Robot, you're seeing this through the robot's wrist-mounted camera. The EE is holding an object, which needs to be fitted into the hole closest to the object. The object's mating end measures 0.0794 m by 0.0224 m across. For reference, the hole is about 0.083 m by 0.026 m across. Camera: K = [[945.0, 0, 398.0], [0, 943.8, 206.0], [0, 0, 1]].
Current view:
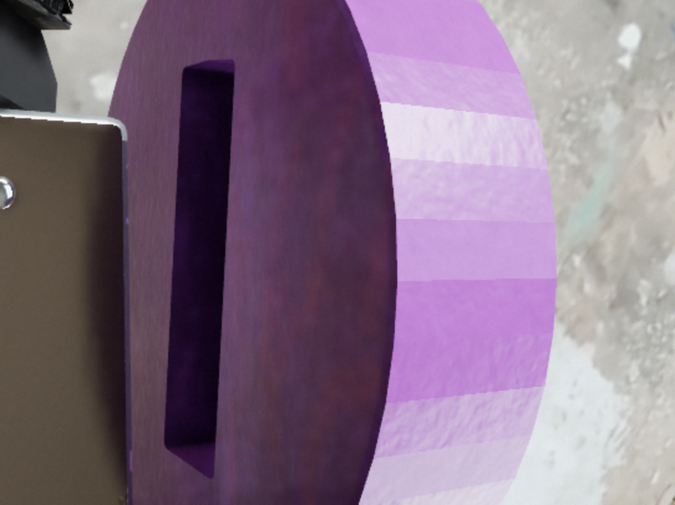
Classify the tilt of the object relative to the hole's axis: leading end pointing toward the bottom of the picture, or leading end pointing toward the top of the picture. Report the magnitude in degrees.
1° up
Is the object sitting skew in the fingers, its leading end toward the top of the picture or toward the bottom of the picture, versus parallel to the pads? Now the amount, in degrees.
4° up
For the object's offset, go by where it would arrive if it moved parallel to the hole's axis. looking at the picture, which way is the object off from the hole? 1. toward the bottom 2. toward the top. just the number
1
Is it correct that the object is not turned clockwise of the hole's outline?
Yes
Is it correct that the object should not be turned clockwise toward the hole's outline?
No
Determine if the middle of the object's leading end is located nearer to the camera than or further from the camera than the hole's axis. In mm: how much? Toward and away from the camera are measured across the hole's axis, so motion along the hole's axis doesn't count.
2.7 mm further
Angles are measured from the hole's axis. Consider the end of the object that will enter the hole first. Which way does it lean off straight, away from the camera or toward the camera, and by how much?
Away from the camera, 3°
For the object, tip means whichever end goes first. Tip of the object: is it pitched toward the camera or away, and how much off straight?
Away, 3°
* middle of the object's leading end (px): [116, 325]
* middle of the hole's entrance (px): [197, 262]
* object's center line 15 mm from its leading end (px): [39, 329]
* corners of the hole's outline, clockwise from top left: [182, 65], [235, 56], [213, 481], [163, 446]
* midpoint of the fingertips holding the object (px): [64, 325]
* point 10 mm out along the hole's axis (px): [150, 263]
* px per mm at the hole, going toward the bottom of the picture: 4.9
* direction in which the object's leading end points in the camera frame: [0.78, 0.02, 0.63]
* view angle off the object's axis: 68°
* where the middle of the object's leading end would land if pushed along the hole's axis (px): [192, 321]
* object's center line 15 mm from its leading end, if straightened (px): [37, 328]
